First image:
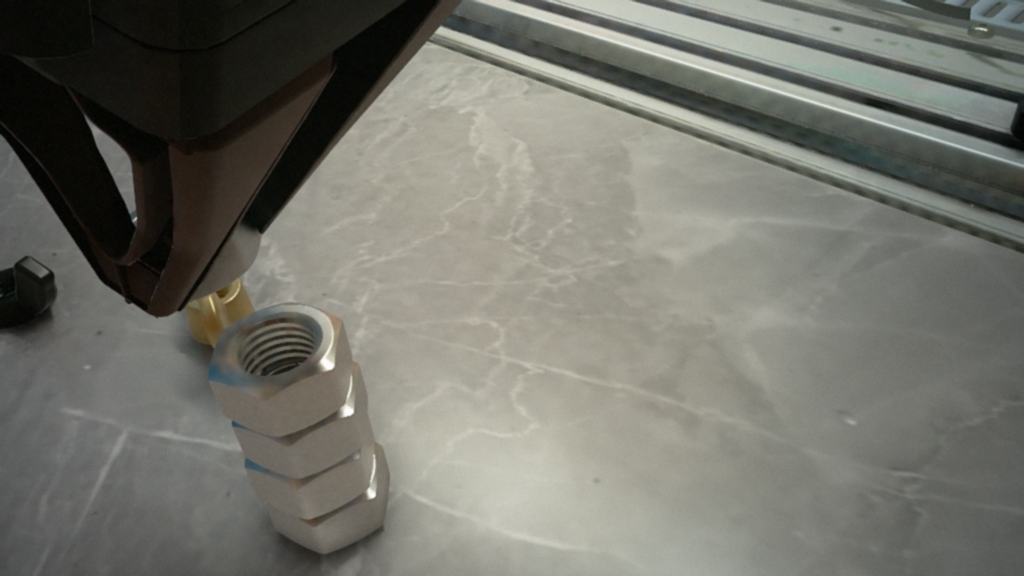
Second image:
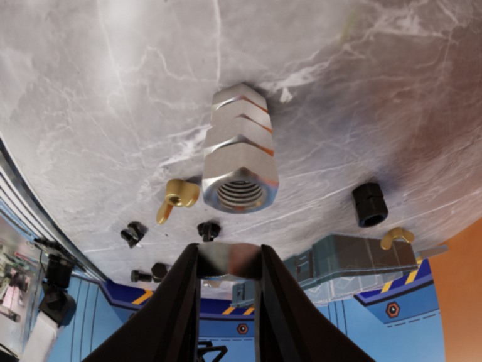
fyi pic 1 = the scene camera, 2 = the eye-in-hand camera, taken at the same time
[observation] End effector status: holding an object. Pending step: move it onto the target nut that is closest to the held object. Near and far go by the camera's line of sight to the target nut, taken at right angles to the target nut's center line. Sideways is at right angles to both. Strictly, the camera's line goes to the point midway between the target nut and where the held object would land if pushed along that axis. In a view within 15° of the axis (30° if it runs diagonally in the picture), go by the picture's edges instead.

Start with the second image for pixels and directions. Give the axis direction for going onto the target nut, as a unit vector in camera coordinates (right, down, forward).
[0.00, -0.79, 0.61]
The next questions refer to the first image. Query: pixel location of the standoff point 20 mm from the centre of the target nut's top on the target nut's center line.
(247, 257)
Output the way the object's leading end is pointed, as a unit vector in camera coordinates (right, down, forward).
[0.22, 0.80, 0.56]
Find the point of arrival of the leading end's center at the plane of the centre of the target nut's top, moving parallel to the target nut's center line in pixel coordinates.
(215, 311)
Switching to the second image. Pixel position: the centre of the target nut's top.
(239, 197)
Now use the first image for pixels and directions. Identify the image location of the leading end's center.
(199, 269)
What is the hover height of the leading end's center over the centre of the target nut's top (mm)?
10.5
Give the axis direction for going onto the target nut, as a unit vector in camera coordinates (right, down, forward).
[0.07, 0.77, 0.64]
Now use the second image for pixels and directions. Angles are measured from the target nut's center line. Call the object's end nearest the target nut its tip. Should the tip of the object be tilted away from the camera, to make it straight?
Yes
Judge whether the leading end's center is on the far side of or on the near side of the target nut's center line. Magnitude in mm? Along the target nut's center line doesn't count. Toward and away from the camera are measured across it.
16.8 mm to the far side
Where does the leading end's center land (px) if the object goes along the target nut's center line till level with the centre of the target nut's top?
(230, 221)
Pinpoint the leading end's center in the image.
(229, 247)
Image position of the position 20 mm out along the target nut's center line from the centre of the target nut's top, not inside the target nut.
(239, 259)
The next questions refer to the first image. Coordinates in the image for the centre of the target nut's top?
(276, 342)
